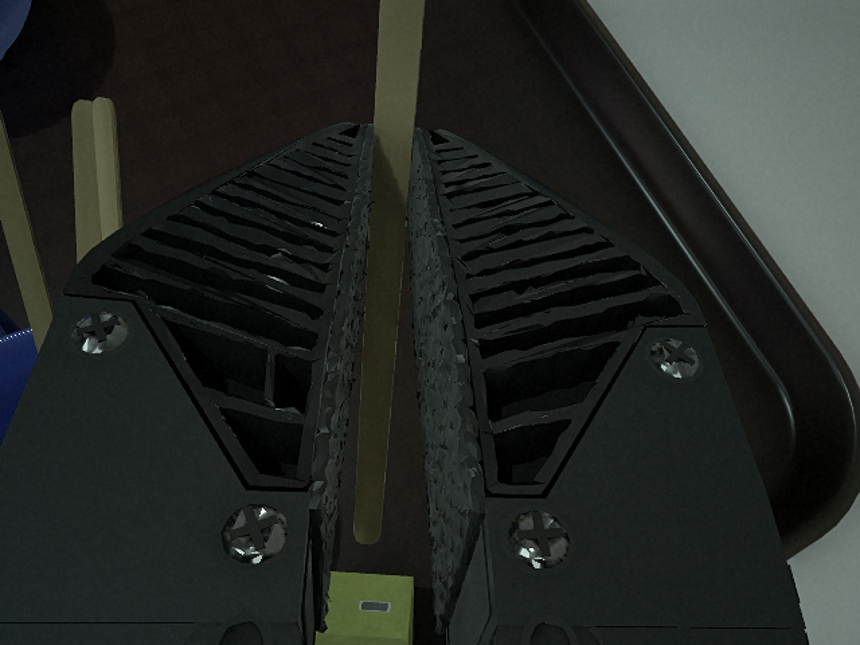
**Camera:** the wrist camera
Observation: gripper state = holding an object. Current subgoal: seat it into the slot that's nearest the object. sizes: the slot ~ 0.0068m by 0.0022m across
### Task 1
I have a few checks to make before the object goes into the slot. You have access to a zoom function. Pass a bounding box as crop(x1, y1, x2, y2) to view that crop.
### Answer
crop(260, 405, 500, 645)
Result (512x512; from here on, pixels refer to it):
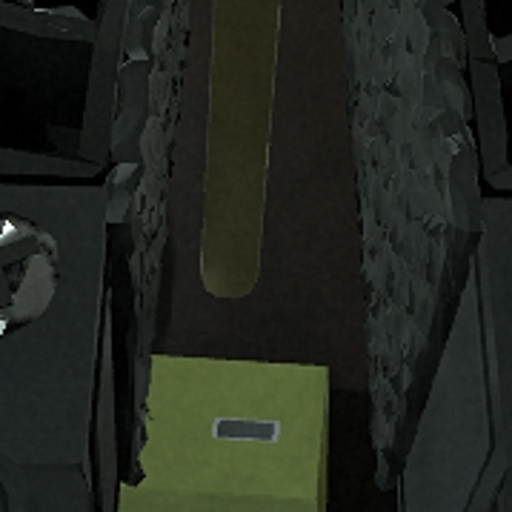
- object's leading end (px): [228, 292]
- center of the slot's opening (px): [245, 429]
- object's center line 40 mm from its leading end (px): [247, 8]
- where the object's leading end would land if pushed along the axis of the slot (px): [237, 441]
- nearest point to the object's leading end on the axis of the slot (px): [237, 280]

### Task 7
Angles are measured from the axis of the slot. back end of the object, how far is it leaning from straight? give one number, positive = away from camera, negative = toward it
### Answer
+5°

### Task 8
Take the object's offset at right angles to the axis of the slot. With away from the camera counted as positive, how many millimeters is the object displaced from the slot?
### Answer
-1 mm

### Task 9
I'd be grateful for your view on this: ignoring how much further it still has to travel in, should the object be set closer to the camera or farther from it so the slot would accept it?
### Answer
farther

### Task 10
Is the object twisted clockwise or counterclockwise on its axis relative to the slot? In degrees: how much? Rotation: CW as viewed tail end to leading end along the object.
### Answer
counterclockwise, 1 deg

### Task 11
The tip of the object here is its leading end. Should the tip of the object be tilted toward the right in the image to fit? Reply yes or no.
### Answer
yes
